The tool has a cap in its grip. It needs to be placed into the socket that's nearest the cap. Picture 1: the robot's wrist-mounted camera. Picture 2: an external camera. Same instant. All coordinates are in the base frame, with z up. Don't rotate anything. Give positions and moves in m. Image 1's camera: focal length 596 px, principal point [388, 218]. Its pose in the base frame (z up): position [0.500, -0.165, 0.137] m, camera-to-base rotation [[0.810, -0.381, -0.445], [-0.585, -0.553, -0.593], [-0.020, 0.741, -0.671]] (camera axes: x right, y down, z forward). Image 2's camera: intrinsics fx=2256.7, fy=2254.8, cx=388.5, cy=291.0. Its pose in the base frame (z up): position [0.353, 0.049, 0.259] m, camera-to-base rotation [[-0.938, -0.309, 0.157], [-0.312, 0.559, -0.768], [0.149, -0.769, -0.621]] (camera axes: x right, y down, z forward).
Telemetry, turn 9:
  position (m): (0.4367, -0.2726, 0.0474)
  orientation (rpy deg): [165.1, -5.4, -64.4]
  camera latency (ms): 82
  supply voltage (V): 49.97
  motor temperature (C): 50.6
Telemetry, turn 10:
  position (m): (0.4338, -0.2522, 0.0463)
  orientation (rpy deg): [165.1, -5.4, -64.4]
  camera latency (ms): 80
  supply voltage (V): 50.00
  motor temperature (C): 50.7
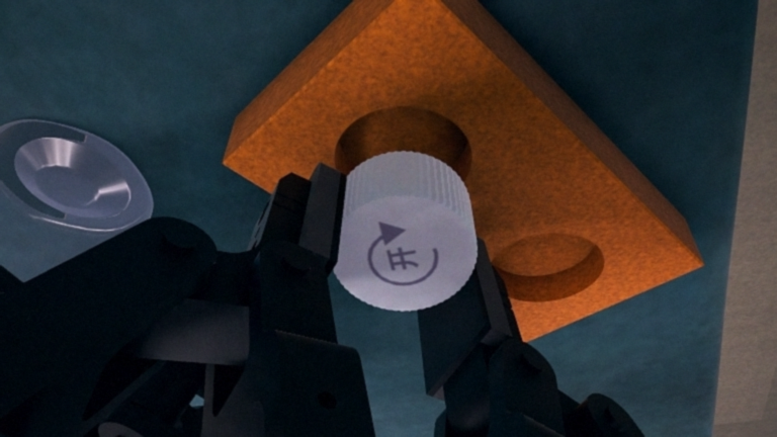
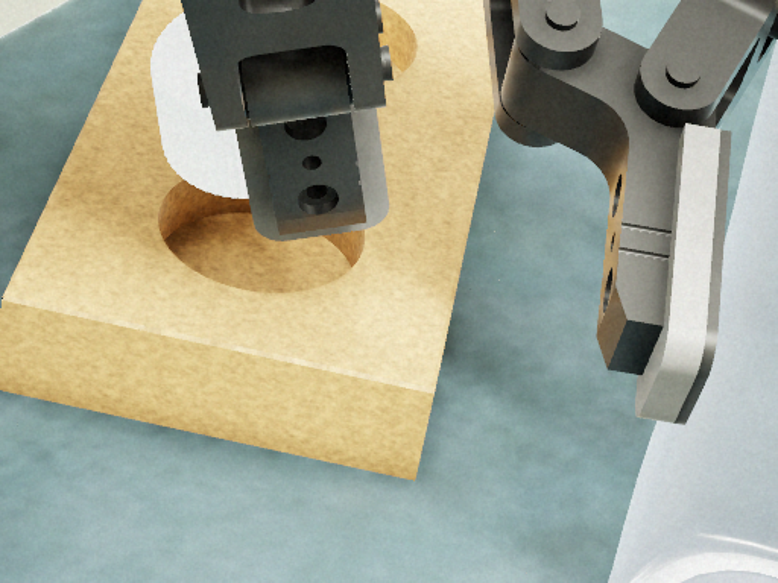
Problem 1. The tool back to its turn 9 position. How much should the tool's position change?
(0.0029, -0.0204, 0.0011)
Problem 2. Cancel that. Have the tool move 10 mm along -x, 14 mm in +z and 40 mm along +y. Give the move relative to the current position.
(-0.0100, 0.0400, 0.0140)
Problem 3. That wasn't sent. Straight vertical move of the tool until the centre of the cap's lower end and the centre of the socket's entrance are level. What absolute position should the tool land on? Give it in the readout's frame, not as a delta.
(0.4338, -0.2522, 0.0251)
